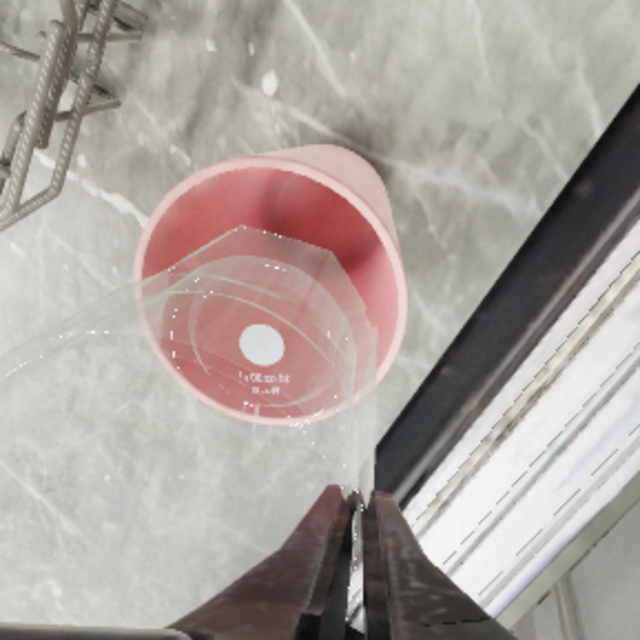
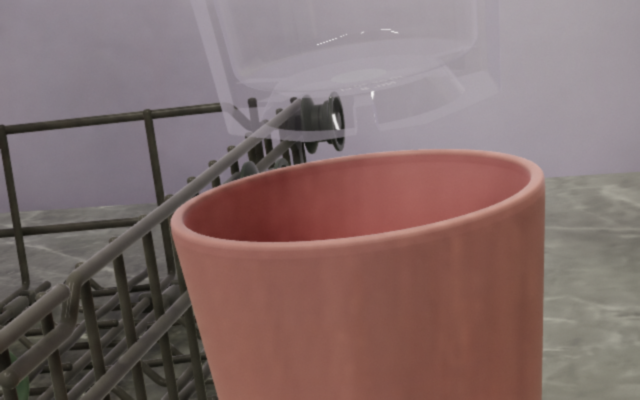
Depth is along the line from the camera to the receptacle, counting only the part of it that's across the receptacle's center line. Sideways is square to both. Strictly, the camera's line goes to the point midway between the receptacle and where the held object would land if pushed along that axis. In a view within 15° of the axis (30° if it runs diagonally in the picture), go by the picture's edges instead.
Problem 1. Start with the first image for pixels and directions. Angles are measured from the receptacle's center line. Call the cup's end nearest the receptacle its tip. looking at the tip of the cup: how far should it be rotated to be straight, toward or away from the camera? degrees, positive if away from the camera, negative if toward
+3.7°

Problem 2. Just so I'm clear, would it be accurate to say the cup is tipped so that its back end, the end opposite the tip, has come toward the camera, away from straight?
No

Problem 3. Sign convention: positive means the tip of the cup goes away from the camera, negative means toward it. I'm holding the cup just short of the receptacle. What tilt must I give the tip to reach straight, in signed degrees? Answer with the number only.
3.7

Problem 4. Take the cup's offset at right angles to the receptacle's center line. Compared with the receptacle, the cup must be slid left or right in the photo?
Left

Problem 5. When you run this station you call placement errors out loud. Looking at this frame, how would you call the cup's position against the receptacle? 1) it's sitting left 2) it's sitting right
2
